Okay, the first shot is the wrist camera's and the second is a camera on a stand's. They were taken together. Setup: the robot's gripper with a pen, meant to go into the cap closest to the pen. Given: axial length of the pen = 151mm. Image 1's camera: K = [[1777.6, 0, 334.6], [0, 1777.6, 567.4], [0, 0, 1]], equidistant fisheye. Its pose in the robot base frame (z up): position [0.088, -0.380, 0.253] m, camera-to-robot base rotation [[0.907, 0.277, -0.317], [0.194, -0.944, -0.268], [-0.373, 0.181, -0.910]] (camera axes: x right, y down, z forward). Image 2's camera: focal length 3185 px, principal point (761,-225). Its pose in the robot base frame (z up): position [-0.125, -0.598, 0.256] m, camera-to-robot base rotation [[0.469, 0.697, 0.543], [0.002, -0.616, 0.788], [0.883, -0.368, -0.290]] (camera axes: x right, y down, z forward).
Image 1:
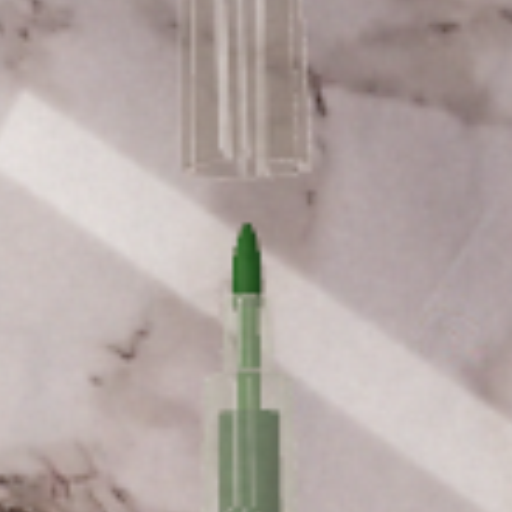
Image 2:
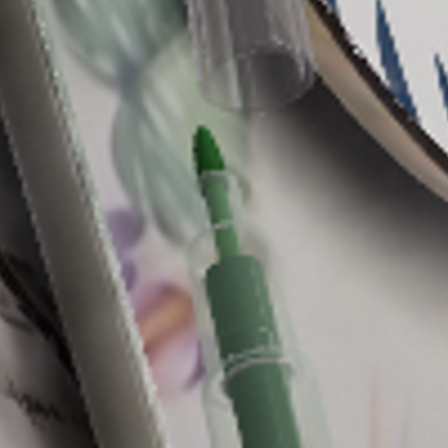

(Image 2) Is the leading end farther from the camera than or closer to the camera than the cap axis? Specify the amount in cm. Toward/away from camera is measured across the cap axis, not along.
Farther, 0.04 cm
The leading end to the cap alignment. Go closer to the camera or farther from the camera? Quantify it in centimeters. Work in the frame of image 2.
Closer, 0.04 cm
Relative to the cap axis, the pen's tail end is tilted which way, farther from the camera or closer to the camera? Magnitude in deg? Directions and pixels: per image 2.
Closer, 2°
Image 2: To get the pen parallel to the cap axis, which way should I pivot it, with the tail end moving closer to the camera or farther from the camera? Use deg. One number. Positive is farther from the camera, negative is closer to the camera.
2
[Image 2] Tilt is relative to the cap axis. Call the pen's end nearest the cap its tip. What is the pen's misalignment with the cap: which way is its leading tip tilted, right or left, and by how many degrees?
Left, 3 degrees
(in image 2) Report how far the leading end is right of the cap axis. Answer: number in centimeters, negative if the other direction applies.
-0.56
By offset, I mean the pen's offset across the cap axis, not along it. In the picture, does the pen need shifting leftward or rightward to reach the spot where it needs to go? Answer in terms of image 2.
It needs shifting rightward.
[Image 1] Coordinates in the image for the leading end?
(246,222)
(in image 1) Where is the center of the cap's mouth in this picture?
(246,169)
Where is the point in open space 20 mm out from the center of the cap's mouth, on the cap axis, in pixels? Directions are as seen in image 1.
(255,416)
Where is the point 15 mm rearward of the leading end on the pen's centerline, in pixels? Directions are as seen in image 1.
(248,401)
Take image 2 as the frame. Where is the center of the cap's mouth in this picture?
(257,80)
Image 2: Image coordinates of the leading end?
(200,126)
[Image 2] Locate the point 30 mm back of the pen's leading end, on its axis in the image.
(263,410)
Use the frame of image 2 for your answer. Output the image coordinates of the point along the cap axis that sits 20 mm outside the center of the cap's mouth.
(289,267)
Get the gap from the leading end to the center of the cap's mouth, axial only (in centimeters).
0.36 cm
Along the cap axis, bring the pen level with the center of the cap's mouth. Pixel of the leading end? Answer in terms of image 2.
(195,93)
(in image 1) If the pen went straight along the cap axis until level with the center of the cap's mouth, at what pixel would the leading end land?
(245,180)
